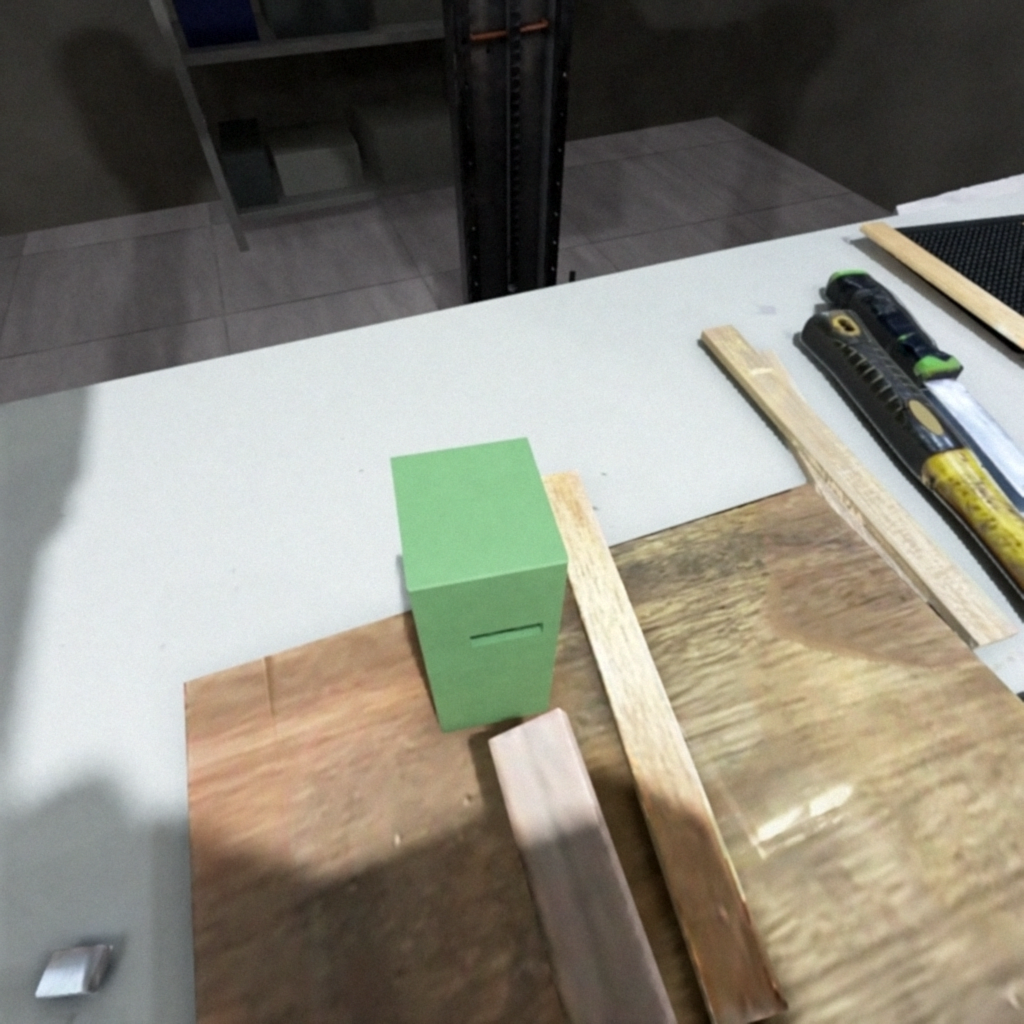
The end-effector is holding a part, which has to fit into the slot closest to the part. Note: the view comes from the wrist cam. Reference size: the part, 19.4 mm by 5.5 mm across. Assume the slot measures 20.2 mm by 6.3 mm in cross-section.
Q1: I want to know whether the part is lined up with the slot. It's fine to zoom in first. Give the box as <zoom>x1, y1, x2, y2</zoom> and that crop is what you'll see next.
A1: <zoom>240, 484, 780, 1024</zoom>
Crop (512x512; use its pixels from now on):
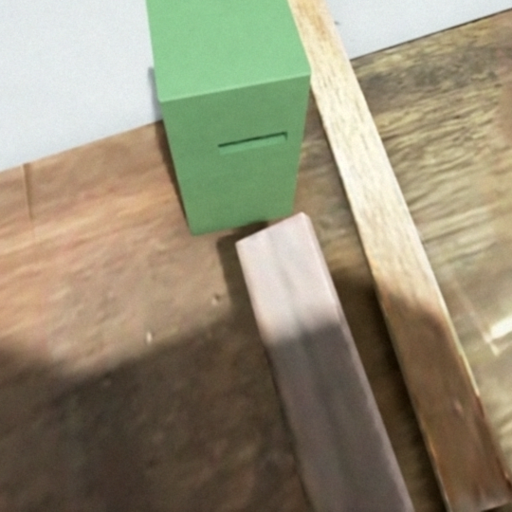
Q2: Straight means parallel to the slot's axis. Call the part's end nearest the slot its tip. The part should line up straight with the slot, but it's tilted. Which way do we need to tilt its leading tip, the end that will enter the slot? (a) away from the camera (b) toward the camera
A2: a
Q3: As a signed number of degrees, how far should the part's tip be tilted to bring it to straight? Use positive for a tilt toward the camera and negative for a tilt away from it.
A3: -1.6°
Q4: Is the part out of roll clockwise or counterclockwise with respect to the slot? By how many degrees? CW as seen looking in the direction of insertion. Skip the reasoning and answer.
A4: Counterclockwise, 25.0 degrees
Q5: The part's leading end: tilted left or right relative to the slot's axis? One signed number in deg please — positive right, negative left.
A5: -4.1
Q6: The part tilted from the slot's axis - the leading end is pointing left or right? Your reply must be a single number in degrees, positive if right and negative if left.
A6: -4.1
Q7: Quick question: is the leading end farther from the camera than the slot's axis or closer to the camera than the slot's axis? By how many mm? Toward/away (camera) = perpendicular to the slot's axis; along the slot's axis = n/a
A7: Closer, 3.0 mm
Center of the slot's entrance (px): [253, 143]
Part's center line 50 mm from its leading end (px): [346, 467]
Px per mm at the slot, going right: 3.5
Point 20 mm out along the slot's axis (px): [269, 209]
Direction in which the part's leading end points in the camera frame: [-0.29, -0.76, 0.59]
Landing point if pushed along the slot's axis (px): [250, 138]
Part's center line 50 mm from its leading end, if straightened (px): [330, 473]
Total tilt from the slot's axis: 4.4 degrees
